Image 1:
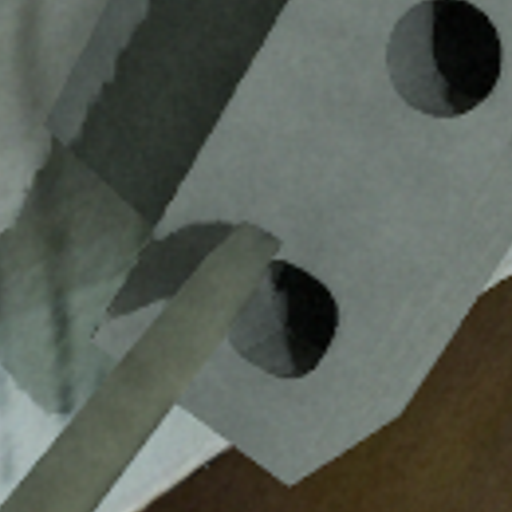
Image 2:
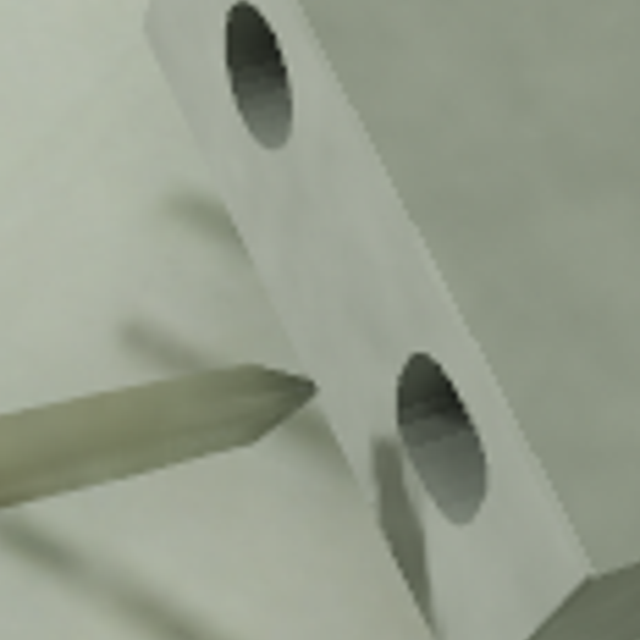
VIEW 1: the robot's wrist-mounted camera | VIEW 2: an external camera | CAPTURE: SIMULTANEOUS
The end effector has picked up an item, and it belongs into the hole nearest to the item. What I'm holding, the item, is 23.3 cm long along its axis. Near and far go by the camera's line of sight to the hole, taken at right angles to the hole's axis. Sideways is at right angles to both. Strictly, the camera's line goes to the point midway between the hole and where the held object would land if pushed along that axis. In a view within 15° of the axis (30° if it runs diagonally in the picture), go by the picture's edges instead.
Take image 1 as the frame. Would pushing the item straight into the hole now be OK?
Not yet. Swing the item's tail end 10° toward the top of the picture and 6° to the far side, pivoting on its leading end. Shift the item 7.9 mm toward the bottom of the picture and 4.2 mm to the far side. Then push it straight in.
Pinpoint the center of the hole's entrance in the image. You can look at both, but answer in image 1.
[280, 319]
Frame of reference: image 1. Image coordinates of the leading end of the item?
[264, 234]
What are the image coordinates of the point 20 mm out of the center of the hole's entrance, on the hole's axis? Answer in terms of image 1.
[198, 362]
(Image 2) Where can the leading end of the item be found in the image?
[313, 389]
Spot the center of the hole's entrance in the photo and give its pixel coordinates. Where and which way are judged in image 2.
[439, 440]
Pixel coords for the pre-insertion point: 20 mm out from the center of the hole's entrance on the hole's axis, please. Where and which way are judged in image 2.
[153, 535]
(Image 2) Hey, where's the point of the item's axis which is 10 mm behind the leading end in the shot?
[184, 419]
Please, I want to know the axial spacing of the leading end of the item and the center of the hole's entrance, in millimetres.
4.4
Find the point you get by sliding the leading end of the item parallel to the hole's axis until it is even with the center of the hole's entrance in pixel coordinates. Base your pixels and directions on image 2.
[371, 370]
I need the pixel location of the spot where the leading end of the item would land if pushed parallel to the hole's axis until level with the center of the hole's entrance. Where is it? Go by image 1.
[282, 226]
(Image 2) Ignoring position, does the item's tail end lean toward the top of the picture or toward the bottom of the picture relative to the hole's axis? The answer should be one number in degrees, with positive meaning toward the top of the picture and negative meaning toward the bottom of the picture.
+3
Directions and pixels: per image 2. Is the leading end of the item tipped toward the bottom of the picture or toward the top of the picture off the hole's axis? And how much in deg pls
3° down
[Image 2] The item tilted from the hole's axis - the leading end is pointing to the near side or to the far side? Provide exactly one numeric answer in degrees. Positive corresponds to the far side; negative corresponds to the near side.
+10
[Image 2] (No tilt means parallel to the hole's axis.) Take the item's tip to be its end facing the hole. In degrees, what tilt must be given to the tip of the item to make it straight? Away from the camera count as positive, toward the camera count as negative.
-10°
